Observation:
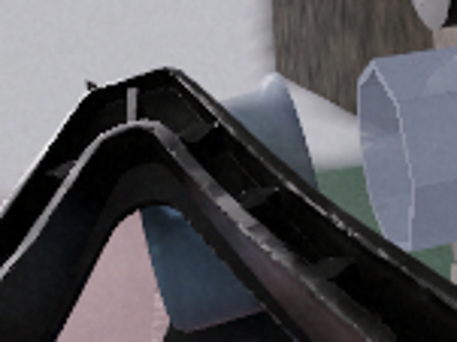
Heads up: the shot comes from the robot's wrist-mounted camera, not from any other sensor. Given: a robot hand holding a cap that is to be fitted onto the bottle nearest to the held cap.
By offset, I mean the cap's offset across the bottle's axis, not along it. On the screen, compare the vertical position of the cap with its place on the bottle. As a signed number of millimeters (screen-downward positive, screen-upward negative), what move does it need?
-2.2 mm

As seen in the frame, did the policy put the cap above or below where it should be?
Below

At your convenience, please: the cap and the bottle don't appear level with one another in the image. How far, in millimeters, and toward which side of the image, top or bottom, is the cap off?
Toward the bottom, 2.2 mm

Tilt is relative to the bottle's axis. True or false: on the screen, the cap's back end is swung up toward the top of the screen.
False

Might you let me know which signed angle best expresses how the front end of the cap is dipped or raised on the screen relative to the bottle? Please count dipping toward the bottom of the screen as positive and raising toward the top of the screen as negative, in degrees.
-5°
